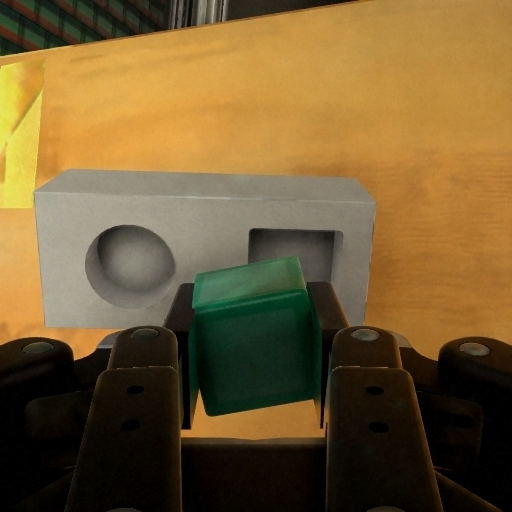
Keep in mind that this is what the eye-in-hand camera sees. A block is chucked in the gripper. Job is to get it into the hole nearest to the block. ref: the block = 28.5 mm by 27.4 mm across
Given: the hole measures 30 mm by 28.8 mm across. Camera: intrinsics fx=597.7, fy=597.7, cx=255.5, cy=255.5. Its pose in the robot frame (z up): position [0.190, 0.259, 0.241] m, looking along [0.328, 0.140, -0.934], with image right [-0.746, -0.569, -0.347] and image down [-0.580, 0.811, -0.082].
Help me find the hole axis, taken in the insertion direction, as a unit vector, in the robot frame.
[0.51, -0.11, -0.85]
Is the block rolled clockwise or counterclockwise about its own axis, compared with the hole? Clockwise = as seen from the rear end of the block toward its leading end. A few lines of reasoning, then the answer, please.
Across its leading end, its midline runs from (204, 319) to (306, 301)
Matched to the hole, that would run from (202, 308) to (306, 312)
So it's rolled about 13° counterclockwise
So: Counterclockwise
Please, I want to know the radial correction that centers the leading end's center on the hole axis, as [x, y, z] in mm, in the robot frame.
[-9.7, -7.4, -4.8]
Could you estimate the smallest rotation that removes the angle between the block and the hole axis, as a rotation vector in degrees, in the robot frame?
[-2, -3, -1]
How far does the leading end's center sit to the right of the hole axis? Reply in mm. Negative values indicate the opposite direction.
-13.0
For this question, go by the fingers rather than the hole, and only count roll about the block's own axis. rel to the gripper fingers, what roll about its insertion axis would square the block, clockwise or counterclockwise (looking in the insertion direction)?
clockwise
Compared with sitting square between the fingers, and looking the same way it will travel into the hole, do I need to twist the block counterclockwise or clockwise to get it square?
clockwise
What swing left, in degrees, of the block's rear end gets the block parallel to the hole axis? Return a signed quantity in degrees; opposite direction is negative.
-1
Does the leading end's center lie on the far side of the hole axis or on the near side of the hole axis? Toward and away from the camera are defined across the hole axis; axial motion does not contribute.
Near side
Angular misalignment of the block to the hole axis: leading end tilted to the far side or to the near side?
Far side
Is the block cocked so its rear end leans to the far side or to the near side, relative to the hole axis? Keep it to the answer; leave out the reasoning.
Near side
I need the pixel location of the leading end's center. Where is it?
(254, 310)
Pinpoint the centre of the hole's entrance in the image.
(294, 272)
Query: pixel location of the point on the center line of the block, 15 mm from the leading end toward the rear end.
(254, 331)
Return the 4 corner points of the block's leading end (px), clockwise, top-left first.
(193, 273), (297, 253), (314, 346), (214, 364)
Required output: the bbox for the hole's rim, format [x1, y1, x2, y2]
[246, 227, 344, 314]
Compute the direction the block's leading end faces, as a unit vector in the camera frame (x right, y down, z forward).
[0.00, -0.27, 0.96]
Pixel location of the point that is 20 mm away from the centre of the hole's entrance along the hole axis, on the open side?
(299, 296)
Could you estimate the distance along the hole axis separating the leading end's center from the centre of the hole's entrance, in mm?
30.4 mm
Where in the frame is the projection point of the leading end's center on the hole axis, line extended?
(303, 310)
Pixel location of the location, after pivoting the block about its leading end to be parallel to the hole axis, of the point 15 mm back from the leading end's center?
(256, 334)
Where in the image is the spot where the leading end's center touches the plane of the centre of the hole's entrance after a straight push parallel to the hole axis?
(253, 272)
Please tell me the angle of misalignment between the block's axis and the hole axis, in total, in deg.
3°
